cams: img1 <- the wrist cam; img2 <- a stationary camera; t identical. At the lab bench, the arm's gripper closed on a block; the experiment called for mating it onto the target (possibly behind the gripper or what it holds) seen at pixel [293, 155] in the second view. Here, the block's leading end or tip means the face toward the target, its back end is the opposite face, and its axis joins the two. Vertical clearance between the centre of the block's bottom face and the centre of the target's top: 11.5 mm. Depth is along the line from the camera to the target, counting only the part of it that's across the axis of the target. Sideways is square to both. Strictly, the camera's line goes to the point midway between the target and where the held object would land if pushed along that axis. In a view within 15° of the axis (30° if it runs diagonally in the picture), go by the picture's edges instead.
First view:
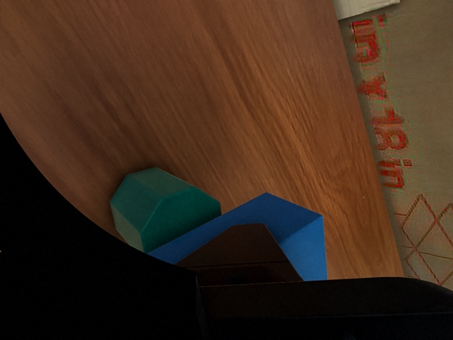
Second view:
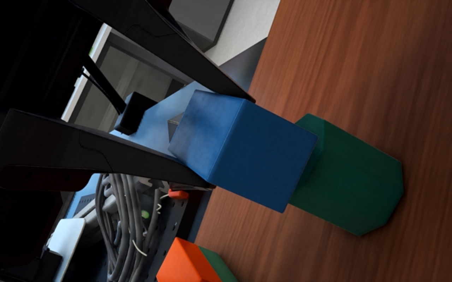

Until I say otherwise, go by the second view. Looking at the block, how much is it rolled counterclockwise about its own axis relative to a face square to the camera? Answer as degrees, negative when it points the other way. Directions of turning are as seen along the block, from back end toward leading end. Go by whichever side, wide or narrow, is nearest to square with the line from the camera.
0
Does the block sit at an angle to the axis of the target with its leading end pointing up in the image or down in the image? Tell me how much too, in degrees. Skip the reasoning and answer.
1° up
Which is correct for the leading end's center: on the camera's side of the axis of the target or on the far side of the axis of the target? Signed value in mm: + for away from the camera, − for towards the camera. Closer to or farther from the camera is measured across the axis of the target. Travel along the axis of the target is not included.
-3.9
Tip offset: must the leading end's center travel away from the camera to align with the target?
yes
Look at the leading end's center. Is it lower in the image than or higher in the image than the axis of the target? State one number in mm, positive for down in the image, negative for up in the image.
6.1
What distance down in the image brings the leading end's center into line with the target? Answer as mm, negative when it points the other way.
-6.1
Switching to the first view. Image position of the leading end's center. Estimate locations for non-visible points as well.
(212, 253)
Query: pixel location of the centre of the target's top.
(186, 233)
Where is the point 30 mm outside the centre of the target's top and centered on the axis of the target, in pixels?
(229, 266)
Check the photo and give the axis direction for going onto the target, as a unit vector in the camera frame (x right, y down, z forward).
[-0.56, -0.20, 0.80]
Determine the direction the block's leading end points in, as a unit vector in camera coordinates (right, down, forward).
[-0.57, -0.22, 0.79]
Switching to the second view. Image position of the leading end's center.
(266, 159)
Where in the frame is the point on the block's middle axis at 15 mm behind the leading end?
(233, 143)
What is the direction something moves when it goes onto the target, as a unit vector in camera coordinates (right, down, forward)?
[0.84, 0.42, 0.35]
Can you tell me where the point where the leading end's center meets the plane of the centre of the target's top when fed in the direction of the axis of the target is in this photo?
(290, 171)
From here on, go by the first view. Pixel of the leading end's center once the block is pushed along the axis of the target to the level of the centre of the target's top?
(197, 242)
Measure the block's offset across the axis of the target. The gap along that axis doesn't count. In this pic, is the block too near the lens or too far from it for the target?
Too far
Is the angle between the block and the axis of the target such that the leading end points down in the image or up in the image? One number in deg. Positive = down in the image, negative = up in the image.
0
